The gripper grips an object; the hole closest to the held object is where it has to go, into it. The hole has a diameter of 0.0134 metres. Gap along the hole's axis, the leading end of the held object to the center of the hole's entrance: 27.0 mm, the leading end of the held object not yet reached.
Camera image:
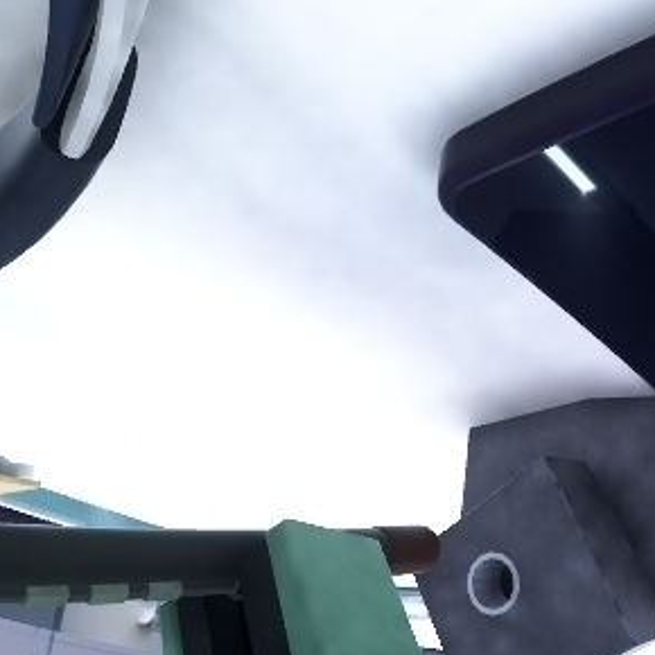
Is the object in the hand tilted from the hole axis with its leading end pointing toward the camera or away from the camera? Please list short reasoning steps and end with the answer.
Leading end at (422, 548)
50 mm back along its center line: (273, 558)
If it were straight, that would be at (241, 547)
The difference has a component of 27.9 px toward the camera
At about 3.27 px/mm, that's 27.9 / 3.27 = 8.5 mm
Its back end leans asin(8.5 / 50) = 10° that way, so its leading end points away from the camera
Answer: Away
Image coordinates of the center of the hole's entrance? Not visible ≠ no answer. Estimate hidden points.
(492, 583)
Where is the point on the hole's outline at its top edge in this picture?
(491, 557)
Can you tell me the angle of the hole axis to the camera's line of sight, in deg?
36°
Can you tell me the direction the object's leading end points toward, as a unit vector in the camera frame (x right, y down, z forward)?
[0.65, 0.15, 0.74]
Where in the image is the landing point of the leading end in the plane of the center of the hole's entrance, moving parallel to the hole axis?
(490, 546)
